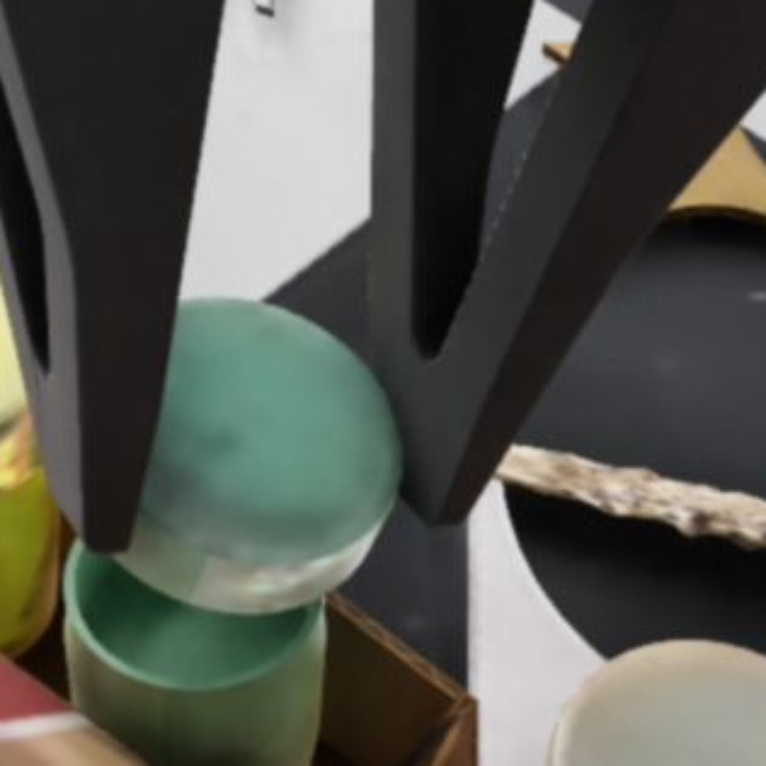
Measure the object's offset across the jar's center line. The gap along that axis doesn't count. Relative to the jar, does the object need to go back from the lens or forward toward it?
Forward toward the lens, 6.9 mm.
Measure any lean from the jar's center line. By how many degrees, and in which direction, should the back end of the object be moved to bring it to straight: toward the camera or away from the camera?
4°, away from the camera
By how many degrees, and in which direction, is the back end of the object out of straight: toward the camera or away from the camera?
4°, toward the camera
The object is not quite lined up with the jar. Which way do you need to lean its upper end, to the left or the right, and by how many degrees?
To the left, 13°
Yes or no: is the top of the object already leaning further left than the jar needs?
no
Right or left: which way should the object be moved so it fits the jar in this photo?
left
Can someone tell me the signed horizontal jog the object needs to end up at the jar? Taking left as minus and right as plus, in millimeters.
-3.1 mm
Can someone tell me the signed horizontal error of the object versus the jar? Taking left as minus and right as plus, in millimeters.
+3.1 mm
